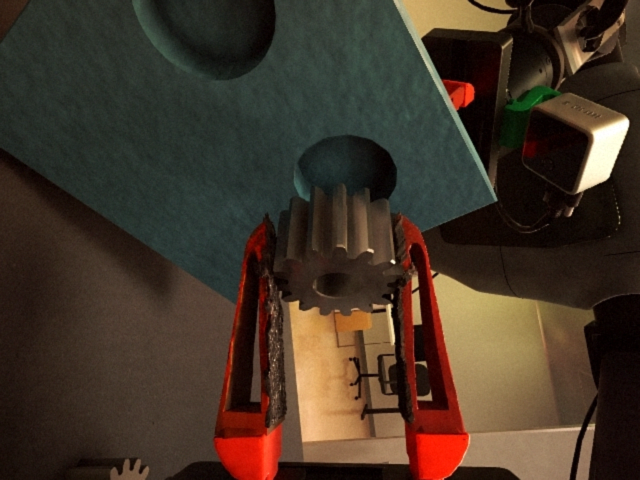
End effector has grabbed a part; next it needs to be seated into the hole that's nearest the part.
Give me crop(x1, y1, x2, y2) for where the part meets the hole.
crop(250, 70, 540, 360)
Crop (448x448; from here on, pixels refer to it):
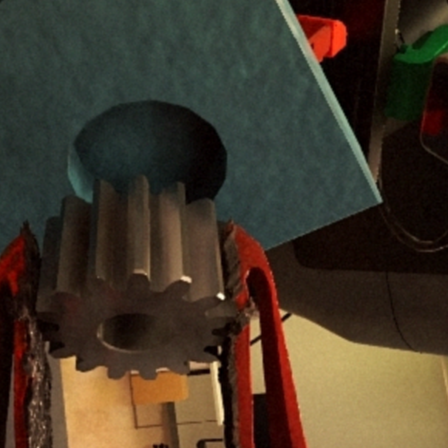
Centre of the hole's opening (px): [146, 170]
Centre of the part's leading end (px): [135, 240]
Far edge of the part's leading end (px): [135, 293]
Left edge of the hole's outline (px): [67, 170]
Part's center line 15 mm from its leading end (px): [135, 293]
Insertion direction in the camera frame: [0.05, -0.73, 0.68]
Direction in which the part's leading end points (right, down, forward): [0.03, -0.78, 0.62]
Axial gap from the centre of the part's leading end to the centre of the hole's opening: 29.8 mm
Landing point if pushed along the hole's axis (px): [137, 162]
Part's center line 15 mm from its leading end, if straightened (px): [134, 289]

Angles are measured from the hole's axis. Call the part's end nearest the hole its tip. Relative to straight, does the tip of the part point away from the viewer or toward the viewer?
toward

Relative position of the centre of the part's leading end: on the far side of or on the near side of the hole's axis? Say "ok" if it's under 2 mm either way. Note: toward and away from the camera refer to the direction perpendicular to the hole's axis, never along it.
Near side

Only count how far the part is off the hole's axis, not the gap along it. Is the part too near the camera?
Yes
